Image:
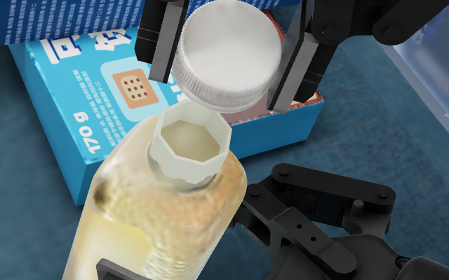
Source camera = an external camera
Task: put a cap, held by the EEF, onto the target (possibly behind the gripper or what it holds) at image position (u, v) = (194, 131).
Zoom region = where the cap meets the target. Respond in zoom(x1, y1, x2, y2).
zoom(80, 0, 330, 250)
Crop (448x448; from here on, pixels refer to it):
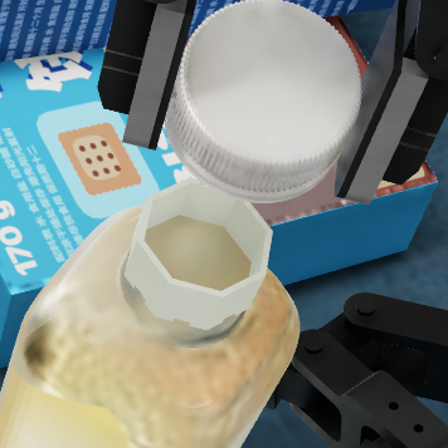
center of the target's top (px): (205, 235)
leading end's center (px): (255, 117)
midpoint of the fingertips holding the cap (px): (257, 122)
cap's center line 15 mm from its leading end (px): (270, 85)
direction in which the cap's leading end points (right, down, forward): [-0.19, 0.34, 0.92]
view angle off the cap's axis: 27°
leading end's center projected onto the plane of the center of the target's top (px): (205, 234)
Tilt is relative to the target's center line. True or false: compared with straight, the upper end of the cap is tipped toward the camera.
True
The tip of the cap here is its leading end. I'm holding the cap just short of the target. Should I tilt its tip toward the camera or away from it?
Toward the camera.
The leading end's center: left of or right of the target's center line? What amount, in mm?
left, 0.2 mm
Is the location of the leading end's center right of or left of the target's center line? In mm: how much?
left, 0.2 mm
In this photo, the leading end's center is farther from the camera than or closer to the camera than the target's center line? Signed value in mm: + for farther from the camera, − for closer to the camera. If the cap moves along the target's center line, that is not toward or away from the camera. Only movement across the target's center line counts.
0.2
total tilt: 14°
